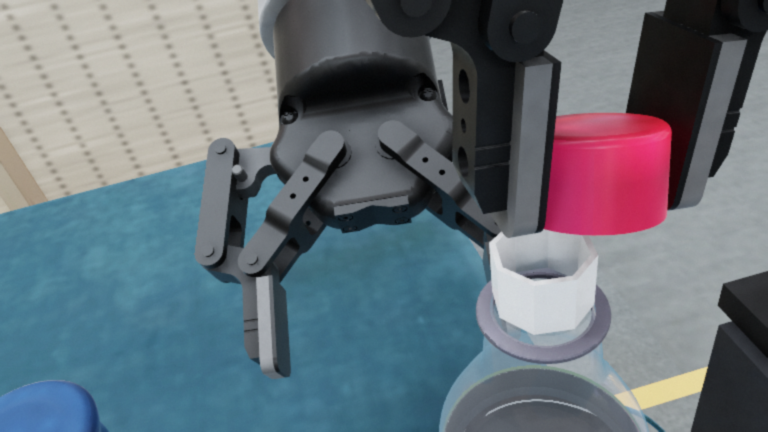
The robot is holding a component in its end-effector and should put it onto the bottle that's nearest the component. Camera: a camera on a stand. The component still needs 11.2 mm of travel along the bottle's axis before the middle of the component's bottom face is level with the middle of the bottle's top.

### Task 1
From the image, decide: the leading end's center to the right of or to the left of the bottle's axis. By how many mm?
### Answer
10 mm right
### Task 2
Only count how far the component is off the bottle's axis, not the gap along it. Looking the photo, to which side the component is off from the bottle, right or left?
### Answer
Right
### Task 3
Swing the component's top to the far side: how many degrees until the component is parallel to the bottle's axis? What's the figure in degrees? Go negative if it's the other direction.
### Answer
-20
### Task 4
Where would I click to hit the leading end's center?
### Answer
(590, 211)
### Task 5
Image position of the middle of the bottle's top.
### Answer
(542, 248)
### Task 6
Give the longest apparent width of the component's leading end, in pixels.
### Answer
147
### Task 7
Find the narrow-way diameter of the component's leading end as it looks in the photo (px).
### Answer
43
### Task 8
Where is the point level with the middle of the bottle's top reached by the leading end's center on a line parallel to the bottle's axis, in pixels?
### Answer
(588, 250)
